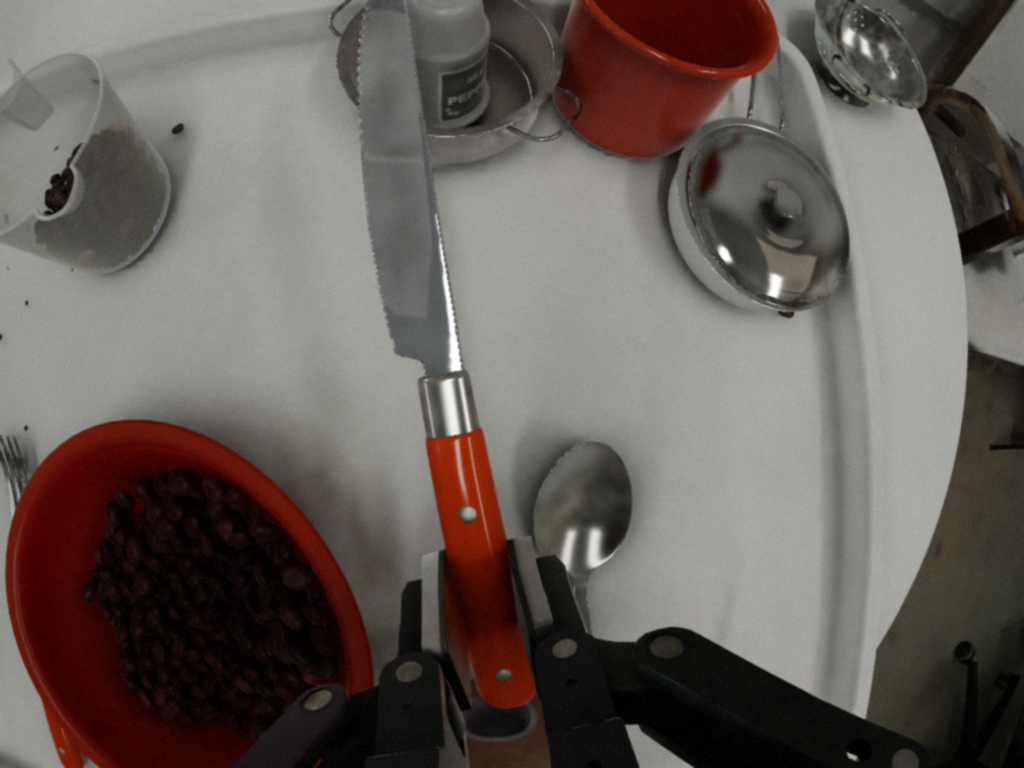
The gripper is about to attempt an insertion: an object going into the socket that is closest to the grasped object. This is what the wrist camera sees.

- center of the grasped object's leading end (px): (512, 702)
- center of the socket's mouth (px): (496, 716)
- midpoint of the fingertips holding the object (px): (483, 572)
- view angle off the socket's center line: 32.3°
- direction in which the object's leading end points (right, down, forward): [0.17, 0.98, 0.14]

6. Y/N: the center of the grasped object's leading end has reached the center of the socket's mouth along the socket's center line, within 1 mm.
no
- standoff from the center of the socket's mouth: 16.4 mm
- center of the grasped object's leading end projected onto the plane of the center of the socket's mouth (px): (511, 729)

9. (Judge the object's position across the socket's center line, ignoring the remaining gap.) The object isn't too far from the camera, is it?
No, it isn't.

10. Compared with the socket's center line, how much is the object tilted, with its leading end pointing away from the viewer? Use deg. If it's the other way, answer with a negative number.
-13.1

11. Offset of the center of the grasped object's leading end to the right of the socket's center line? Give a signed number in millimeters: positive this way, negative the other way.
5.1

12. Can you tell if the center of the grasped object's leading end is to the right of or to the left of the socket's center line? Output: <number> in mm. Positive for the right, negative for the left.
5.1
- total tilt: 17.1°
